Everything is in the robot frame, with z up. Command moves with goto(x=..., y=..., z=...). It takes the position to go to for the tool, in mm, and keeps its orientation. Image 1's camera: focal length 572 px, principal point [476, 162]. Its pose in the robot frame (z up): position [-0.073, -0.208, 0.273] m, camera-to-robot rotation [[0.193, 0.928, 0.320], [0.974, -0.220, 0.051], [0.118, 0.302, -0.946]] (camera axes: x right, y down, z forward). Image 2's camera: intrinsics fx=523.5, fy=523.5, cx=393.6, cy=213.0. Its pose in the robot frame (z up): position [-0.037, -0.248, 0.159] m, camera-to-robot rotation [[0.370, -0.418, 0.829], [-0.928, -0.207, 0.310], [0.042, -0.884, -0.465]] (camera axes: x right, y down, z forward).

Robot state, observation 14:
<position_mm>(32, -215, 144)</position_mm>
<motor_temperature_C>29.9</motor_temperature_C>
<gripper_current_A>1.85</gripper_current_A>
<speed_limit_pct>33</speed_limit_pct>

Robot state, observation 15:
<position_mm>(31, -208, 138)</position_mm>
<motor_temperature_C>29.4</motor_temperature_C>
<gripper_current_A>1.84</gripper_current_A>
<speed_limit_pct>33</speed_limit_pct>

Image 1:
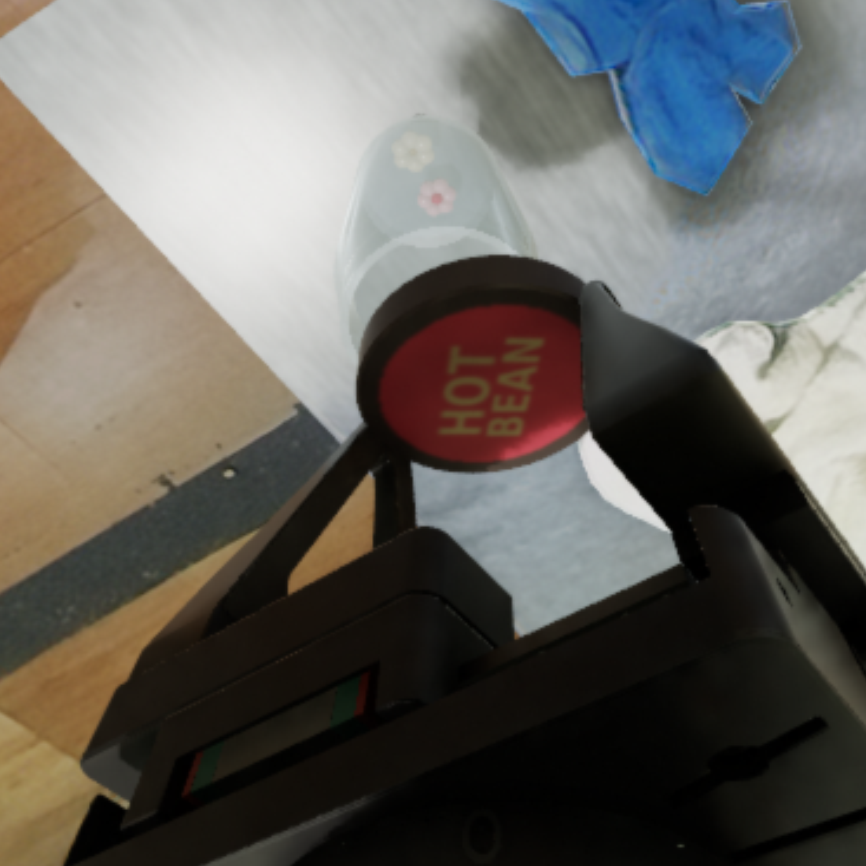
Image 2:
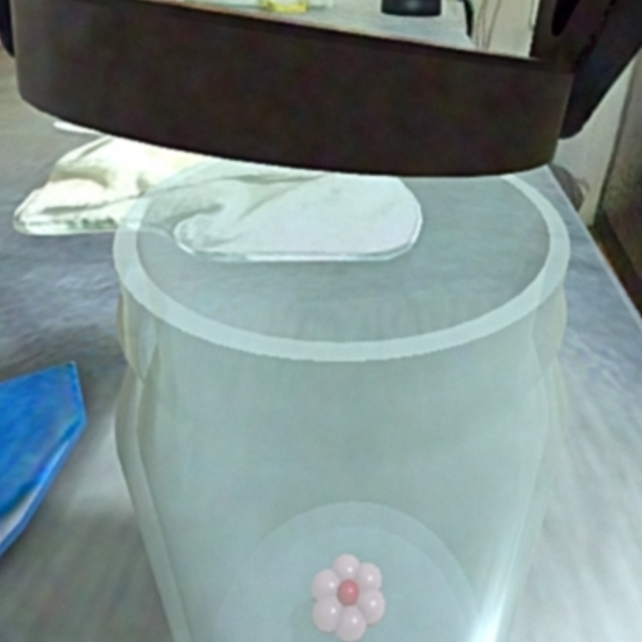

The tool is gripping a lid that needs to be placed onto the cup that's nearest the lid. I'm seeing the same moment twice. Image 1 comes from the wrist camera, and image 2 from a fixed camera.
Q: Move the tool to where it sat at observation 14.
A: goto(x=32, y=-215, z=144)

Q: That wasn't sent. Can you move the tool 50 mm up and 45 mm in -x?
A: goto(x=-14, y=-208, z=188)

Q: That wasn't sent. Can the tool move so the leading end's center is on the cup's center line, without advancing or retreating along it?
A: goto(x=23, y=-218, z=138)
